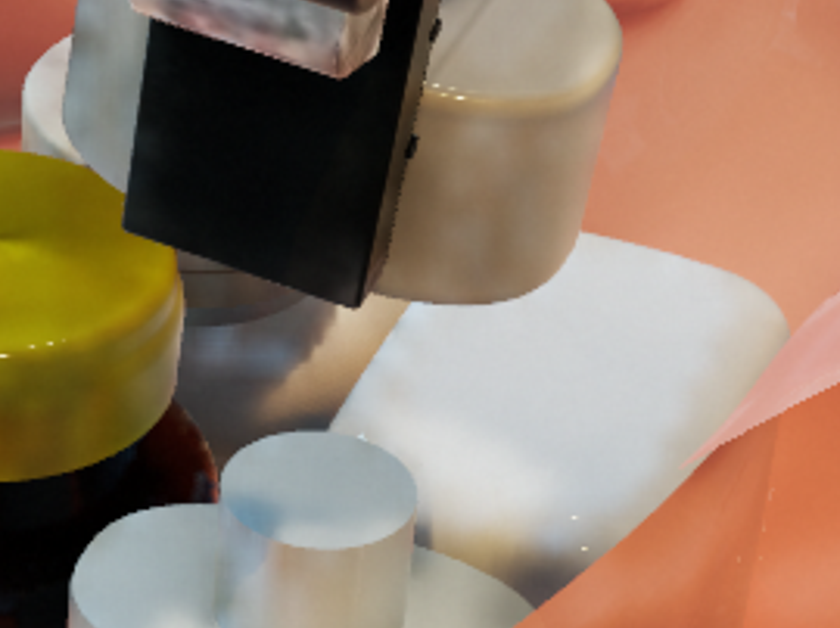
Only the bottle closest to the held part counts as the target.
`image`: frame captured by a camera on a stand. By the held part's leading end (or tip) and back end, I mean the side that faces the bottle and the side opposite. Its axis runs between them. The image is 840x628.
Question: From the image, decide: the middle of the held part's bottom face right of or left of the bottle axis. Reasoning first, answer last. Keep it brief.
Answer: Leading end at (319, 169), bottle at (318, 488)
Gap along the axis ≈ 35.4 mm
Pushed straight on, it lands at (293, 502)
Its miss has a component of 24.7 px left
Scale that way ≈ 11.02 px/mm
Offset = 24.7 / 11.02 = 2.2 mm
=> left
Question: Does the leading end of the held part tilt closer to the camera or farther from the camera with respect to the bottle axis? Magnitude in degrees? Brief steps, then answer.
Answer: If it were straight, the held part would be seen about 58° from end-on
It's seen about 53° from end-on
Its back end leans 58 - 53 = 5° closer to the camera, so its leading end points farther from the camera
=> 5° farther
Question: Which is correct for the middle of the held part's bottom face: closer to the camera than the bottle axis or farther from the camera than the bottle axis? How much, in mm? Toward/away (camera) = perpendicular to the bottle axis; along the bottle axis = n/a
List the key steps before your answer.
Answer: Leading end at (319, 169), bottle at (318, 488)
Gap along the axis ≈ 35.4 mm
Pushed straight on, it lands at (293, 502)
Its miss has a component of 15.7 px closer to the camera
Scale that way ≈ 6.54 px/mm
Offset = 15.7 / 6.54 = 2.4 mm
=> 2.4 mm closer
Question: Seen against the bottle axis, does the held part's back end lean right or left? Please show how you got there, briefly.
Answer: Leading end at (319, 169)
10 mm back along its center line: (337, 74)
If it were straight, that would be at (327, 67)
The difference has a component of 10.6 px right
At about 11.99 px/mm, that's 10.6 / 11.99 = 0.9 mm
Its back end leans asin(0.9 / 10) = 5° that way, so its leading end points left
=> right
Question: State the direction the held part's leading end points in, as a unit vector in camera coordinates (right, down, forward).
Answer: [-0.13, 0.72, 0.69]
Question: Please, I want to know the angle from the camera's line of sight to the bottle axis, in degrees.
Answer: 54
